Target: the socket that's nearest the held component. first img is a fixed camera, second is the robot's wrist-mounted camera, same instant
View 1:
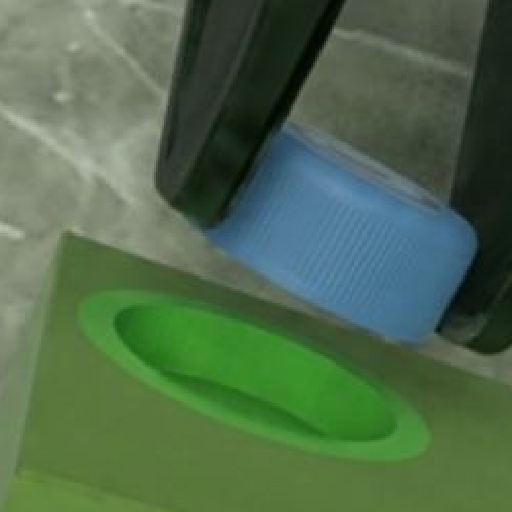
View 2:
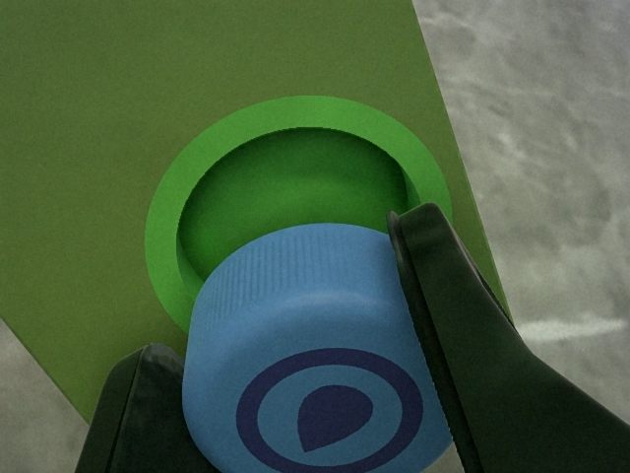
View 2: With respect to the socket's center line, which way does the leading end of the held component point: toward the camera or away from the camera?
toward

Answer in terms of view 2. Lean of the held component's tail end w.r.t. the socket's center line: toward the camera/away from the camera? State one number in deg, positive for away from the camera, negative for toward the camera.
+3

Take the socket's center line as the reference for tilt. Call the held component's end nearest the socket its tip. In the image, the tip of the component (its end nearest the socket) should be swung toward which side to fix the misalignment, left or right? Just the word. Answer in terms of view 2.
left

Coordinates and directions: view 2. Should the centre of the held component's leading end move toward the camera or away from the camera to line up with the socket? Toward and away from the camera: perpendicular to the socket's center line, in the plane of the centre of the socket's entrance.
toward
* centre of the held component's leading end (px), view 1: [304, 270]
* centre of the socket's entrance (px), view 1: [258, 370]
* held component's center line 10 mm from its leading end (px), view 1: [346, 195]
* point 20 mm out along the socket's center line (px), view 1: [324, 210]
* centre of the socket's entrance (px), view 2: [303, 246]
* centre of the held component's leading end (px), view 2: [322, 333]
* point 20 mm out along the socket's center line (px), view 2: [328, 333]
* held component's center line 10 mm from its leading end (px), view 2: [327, 391]
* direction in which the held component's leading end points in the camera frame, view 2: [-0.05, -0.54, 0.84]
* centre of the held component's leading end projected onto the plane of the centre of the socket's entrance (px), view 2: [308, 285]
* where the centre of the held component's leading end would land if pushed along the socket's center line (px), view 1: [268, 357]
